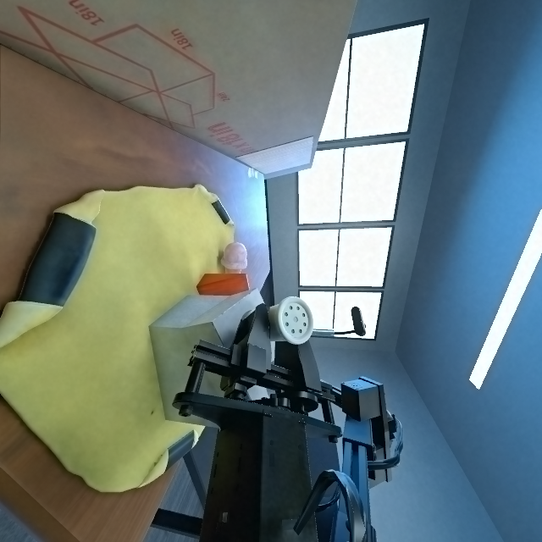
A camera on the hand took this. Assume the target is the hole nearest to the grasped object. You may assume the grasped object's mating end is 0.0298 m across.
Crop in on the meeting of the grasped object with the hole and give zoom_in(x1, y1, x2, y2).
zoom_in(230, 250, 350, 370)
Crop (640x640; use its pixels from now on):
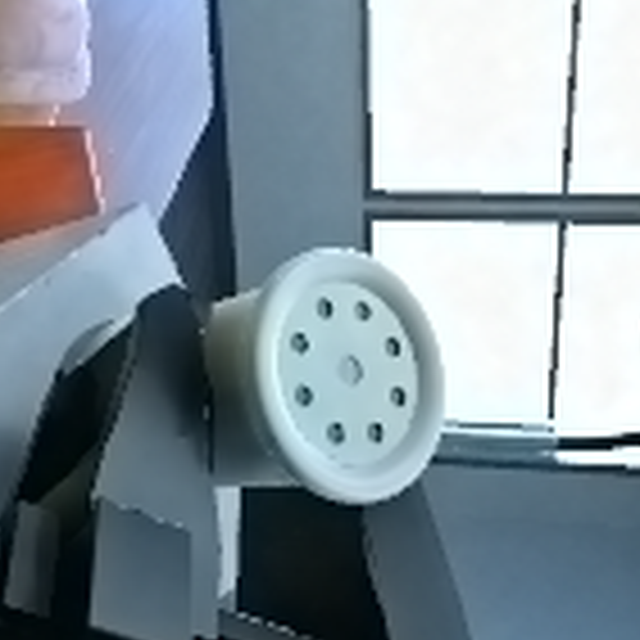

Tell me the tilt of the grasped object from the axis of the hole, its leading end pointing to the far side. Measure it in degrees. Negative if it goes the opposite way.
19

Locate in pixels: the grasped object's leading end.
(154, 408)

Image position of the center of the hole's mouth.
(124, 425)

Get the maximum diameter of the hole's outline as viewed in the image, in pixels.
216

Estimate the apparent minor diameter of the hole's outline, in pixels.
142

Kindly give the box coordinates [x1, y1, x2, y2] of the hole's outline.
[47, 321, 189, 536]

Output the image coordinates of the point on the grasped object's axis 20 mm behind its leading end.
(223, 394)

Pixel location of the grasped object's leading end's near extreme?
(68, 420)

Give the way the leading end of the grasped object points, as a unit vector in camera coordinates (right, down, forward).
[-0.54, 0.32, 0.78]

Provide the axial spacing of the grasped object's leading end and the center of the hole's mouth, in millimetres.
7

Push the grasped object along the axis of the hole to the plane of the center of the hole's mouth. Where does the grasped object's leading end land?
(120, 413)
